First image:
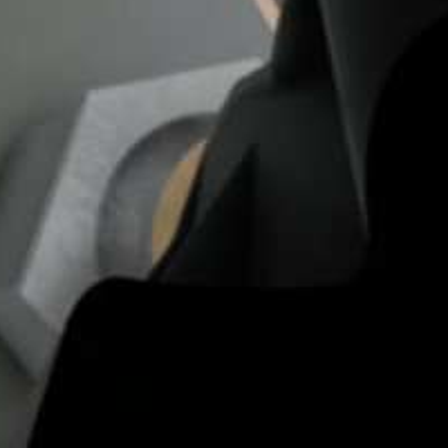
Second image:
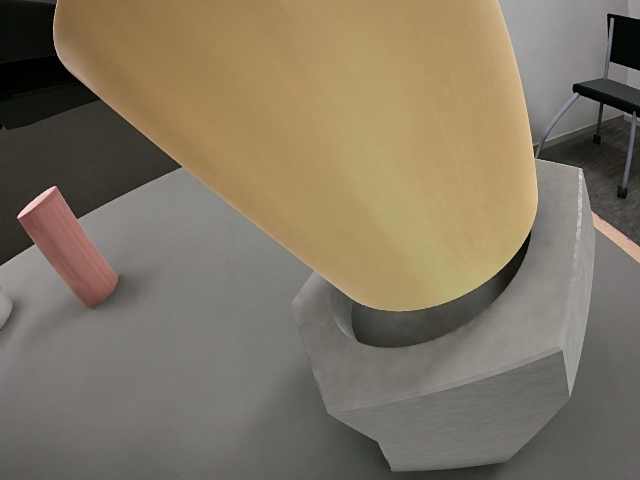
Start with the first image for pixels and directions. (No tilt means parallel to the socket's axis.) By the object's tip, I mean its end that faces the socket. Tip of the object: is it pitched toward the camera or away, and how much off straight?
Toward, 5°

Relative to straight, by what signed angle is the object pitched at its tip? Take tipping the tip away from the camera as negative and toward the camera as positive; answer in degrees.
+5°

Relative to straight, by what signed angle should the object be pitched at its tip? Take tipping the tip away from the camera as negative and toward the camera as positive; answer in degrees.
-5°

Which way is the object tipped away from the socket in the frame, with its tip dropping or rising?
rising

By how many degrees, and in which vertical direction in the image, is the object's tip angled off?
3° up

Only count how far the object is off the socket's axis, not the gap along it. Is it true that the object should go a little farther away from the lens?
No

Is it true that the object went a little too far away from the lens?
Yes

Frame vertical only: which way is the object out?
Toward the bottom

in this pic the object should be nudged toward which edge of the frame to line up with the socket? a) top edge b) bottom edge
a
